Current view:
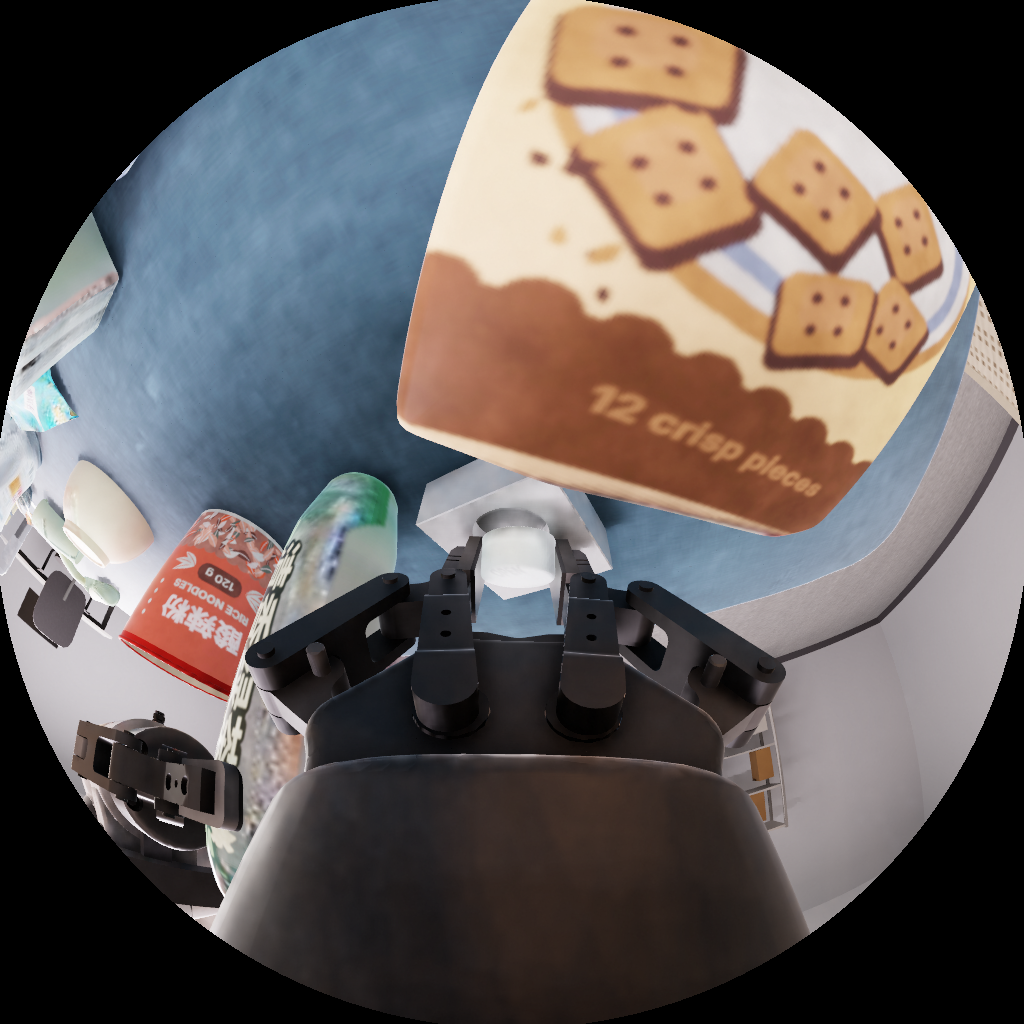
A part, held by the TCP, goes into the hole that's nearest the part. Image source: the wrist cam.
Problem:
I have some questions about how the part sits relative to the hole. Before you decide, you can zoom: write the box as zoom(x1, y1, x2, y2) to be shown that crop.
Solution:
zoom(440, 460, 610, 630)
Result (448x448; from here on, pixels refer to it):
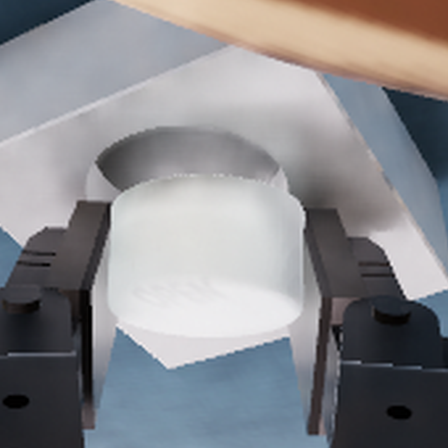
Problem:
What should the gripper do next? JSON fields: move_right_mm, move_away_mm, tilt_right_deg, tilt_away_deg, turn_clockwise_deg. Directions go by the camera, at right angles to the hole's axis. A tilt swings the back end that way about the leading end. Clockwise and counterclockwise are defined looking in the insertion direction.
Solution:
{"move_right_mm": -3.5, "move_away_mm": 3.0, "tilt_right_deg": 1, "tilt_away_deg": -16, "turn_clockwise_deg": 0}
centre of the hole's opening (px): [186, 195]
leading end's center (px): [207, 214]
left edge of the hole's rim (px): [85, 192]
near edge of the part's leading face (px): [209, 173]
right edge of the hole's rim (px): [287, 197]
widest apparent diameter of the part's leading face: 192 px
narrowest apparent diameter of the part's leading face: 74 px
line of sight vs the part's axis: 68 deg
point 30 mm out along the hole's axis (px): [181, 353]
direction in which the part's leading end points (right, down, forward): [0.03, -0.89, 0.45]
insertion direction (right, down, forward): [0.02, -0.73, 0.68]
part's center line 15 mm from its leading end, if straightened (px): [206, 293]
